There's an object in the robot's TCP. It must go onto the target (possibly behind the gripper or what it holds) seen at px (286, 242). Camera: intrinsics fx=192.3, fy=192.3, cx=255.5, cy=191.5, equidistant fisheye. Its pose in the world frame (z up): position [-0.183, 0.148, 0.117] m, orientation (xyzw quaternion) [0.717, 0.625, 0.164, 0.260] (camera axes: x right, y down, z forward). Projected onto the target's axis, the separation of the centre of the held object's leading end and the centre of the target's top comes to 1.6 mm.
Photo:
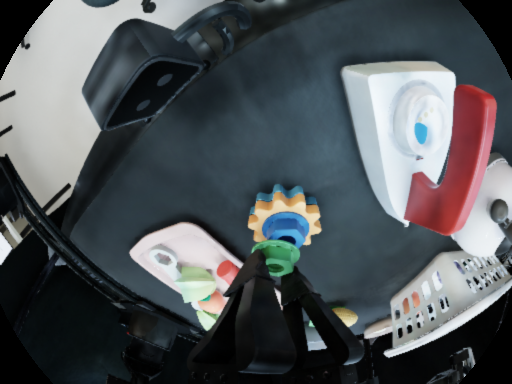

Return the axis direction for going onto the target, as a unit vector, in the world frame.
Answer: [0.00, 0.00, -1.00]
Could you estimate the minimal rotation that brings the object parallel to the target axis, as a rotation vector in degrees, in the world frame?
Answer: [-3, -4, 0]
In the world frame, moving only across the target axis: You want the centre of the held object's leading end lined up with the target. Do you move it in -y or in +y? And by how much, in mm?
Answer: 8.1 mm +y
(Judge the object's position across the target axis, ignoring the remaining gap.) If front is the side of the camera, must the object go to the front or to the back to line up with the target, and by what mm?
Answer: To the front, 10.5 mm.
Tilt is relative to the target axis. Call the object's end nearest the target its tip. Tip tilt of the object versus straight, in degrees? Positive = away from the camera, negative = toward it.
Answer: -4.1°
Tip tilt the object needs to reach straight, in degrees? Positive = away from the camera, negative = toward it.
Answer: +4.1°
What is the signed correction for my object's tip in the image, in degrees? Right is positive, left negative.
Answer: -2.8°
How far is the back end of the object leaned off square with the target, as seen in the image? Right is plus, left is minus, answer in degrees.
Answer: -2.8°
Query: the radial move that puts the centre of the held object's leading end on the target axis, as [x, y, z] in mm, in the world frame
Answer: [-10.0, 8.1, 0.0]
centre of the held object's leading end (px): [275, 253]
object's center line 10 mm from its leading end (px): [274, 265]
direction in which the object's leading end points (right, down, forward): [0.13, -0.64, 0.76]
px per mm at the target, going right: 1.5
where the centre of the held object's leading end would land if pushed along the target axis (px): [275, 251]
